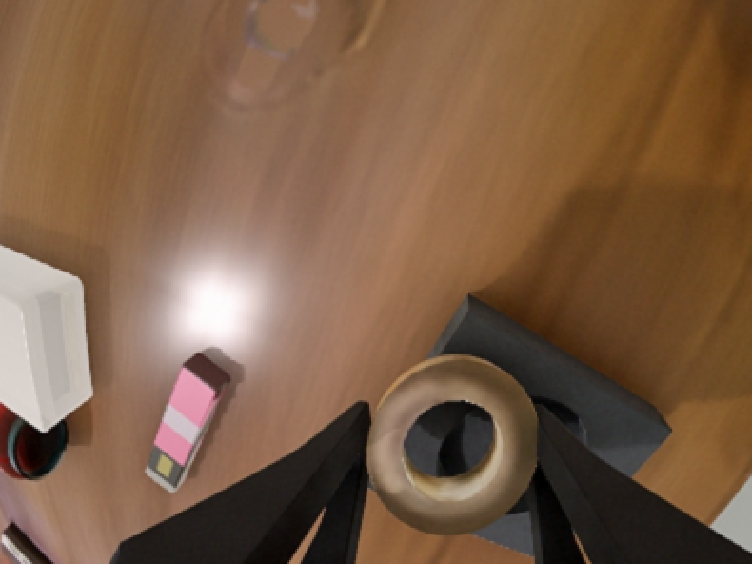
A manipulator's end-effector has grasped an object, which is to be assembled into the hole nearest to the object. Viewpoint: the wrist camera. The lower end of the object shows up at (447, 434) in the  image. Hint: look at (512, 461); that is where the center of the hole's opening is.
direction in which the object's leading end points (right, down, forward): [0.03, 0.07, 1.00]
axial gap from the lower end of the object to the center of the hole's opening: 11.5 mm
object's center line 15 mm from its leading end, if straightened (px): (445, 468)
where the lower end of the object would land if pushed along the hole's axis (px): (448, 413)
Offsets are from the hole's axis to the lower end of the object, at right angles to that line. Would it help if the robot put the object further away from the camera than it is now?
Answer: Yes
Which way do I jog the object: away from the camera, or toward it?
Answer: away
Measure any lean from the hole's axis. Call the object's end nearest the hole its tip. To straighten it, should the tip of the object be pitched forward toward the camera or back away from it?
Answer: The tip should be pitched forward toward the camera.
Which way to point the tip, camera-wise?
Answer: Toward the camera.
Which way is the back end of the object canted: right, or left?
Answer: It's canted right.
